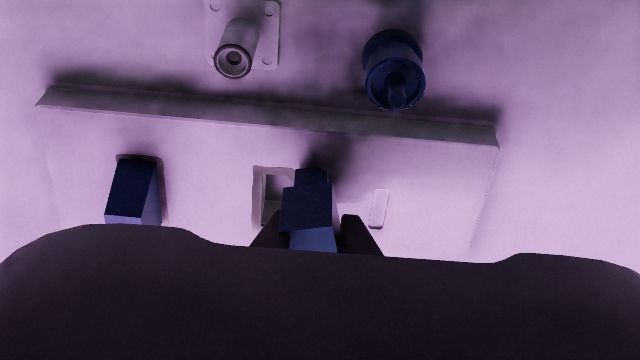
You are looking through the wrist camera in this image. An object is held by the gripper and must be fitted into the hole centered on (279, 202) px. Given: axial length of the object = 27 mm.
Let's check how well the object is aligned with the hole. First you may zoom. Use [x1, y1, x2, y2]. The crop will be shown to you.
[210, 100, 420, 310]
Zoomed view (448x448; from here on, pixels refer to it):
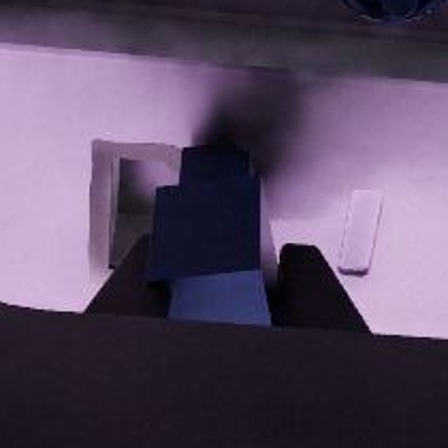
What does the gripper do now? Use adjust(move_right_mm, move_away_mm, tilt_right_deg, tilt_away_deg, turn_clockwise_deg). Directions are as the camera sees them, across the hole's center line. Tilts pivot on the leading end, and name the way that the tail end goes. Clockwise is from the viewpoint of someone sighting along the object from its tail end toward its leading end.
adjust(-9.4, 6.3, -1, 1, 0)
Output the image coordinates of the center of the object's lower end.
(225, 197)
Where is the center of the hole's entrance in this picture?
(148, 218)
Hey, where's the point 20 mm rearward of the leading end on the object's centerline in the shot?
(221, 306)
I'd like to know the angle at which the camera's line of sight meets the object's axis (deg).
38°
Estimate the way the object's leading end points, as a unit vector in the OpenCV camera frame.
[0.02, -0.59, 0.81]
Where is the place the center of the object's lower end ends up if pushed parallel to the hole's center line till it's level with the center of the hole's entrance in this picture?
(226, 187)
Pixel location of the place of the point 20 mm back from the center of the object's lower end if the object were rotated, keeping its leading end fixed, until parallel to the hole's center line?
(218, 308)
